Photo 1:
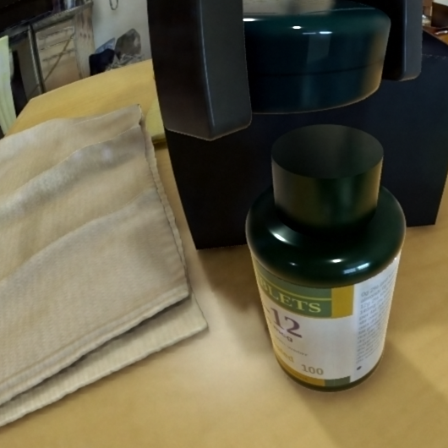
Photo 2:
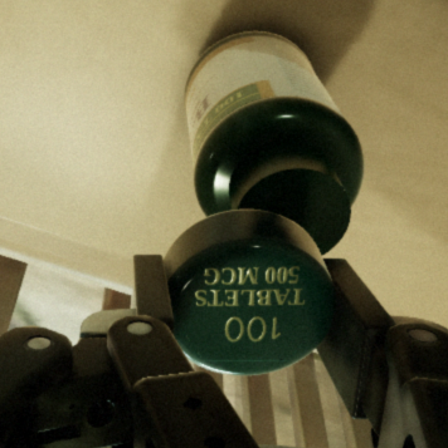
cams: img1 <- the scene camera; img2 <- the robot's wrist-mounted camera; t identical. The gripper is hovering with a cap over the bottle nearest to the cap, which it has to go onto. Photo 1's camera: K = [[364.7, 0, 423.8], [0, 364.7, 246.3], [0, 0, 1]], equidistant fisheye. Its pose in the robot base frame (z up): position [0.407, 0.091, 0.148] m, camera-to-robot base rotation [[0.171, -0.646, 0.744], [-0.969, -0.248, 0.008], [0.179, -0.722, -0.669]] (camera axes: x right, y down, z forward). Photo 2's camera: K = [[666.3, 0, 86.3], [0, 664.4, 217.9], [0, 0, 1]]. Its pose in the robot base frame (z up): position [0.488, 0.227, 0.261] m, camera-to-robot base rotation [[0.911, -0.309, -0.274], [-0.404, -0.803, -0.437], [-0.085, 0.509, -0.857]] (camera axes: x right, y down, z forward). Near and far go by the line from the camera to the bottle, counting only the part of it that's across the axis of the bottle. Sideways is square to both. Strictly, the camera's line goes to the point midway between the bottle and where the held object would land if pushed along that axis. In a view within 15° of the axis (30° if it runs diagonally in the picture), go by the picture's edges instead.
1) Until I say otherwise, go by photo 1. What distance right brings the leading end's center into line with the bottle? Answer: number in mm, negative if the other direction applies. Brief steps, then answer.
Leading end at (285, 78), bottle at (327, 147)
Gap along the axis ≈ 24.0 mm
Pushed straight on, it lands at (287, 174)
Its miss has a component of 40.0 px left
Scale that way ≈ 3.87 px/mm
Offset = 40.0 / 3.87 = 10.3 mm
=> 10.3
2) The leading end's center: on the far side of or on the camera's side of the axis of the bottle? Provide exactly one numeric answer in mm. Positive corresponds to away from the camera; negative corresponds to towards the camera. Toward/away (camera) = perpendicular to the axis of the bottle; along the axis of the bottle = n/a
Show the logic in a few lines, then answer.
Photo 1: leading end at (285, 78), bottle at (327, 147)
Photo 2: leading end at (240, 276), bottle at (292, 218)
Let g be the gap along the axis, d the offset away from photo 1's camera, and s the offset to the right in photo 1
s ≈ -10.3 mm
In photo 1 it looks 14.6 mm out along the axis: 0.88 g + 0.48 d + 0.03 s = 14.6
In photo 2 it looks -16.2 mm across the axis (right is positive): 0.91 d + 0.41 s = -16.2
Solving: g = 24.1 mm, d = -13.2 mm
=> -13.2
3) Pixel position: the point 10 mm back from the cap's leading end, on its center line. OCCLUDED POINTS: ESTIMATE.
(288, 32)
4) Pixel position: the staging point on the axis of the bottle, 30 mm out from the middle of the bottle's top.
(335, 38)
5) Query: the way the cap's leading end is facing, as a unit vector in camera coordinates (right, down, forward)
[-0.19, 0.72, 0.67]
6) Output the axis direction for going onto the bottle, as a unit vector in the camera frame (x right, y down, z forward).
[-0.18, 0.72, 0.67]
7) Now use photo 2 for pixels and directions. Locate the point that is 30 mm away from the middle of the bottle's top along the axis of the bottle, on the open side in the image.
(315, 283)
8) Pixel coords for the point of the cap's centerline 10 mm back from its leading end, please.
(245, 301)
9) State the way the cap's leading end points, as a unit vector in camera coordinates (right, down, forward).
[0.08, -0.52, 0.85]
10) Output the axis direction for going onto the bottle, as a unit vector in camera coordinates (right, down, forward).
[0.09, -0.51, 0.86]
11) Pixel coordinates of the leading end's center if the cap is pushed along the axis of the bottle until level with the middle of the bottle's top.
(230, 225)
